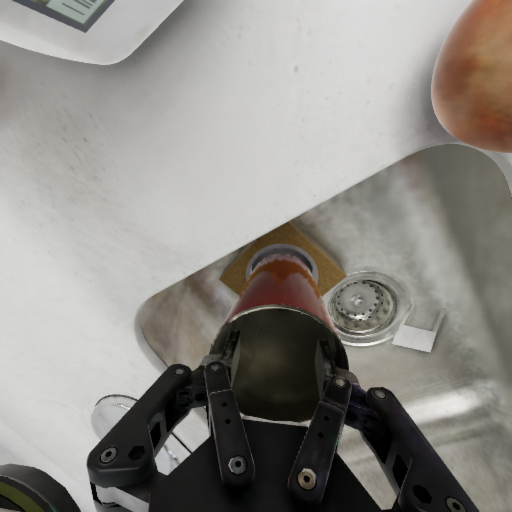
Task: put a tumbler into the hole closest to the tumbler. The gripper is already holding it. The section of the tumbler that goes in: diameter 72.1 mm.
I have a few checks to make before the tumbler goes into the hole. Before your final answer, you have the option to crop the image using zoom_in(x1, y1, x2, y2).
zoom_in(170, 220, 390, 440)
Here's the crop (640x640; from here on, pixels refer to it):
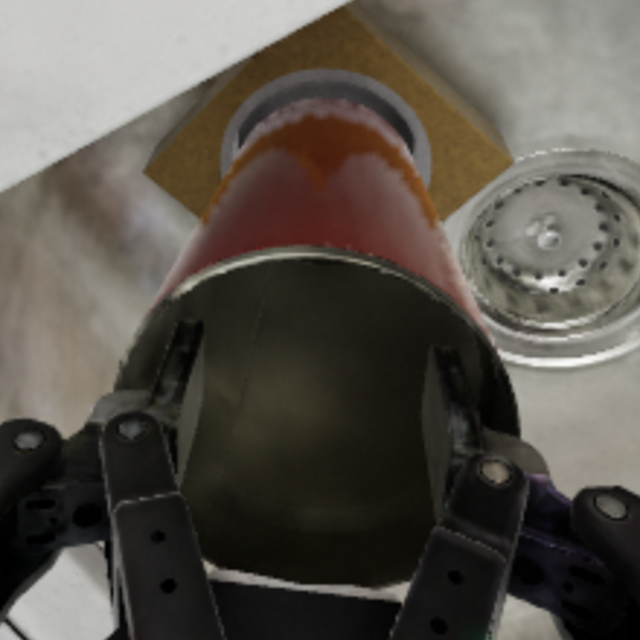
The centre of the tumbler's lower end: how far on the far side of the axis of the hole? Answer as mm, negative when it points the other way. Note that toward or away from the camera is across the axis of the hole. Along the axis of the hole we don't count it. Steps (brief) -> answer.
Leading end at (324, 183), hole at (324, 167)
Gap along the axis ≈ 12.8 mm
Pushed straight in, it lands at (324, 167)
Its miss has a component of 0.4 px to the far side
Scale that way ≈ 2.23 px/mm
Offset = 0.4 / 2.23 = 0.2 mm
Answer: 0.2
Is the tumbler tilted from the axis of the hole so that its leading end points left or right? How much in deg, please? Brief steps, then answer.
Leading end at (324, 183)
50 mm back along its center line: (320, 241)
If it were straight, that would be at (321, 255)
The difference has a component of 1.4 px left
At about 3.08 px/mm, that's 1.4 / 3.08 = 0.5 mm
Its back end leans asin(0.5 / 50) = 1° that way, so its leading end points right
Answer: Right, 1°
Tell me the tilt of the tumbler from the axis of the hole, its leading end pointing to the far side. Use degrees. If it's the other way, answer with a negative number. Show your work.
If it were straight, the tumbler would be seen about 28° from end-on
It's seen about 22° from end-on
Its back end leans 28 - 22 = 6° to the near side, so its leading end points to the far side
Answer: 6
